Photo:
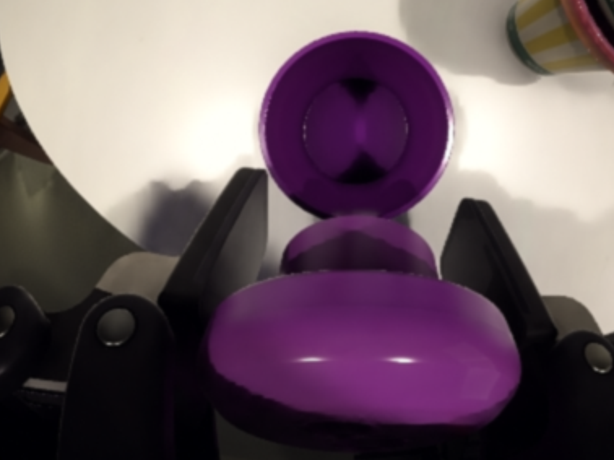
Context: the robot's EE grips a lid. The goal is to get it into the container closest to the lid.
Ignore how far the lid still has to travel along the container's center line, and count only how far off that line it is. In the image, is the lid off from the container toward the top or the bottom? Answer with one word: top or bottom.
bottom

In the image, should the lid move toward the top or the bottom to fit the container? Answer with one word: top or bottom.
top

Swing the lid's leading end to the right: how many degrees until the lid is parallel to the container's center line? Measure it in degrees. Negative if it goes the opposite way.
-2.1

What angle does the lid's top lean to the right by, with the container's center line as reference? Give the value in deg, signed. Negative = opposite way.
-2.1

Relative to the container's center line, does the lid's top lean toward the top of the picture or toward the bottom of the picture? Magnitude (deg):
Down, 25.9°

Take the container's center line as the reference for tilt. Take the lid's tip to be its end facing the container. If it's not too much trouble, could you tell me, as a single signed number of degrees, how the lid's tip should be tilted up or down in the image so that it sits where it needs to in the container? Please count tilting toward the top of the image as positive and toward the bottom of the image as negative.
-25.9°

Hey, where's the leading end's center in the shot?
(358, 274)

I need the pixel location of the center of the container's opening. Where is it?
(356, 127)

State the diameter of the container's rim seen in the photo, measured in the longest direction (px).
183 px

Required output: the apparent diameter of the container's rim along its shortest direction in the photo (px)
178 px

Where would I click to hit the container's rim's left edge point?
(264, 130)

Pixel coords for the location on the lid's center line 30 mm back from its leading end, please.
(359, 438)

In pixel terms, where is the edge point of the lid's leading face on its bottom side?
(360, 315)

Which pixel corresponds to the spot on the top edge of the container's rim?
(357, 37)

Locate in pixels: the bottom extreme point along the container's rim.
(358, 218)

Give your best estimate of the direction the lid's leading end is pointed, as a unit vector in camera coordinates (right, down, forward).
[-0.05, -0.61, 0.79]

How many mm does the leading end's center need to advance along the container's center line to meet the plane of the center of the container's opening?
Can't tell exactly from nearly end-on: about 5 to 16 mm. A look from the side would help.

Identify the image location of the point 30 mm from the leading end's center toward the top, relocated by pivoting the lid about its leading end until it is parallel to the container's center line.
(365, 391)

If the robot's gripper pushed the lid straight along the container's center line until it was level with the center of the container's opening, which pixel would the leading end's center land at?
(357, 250)
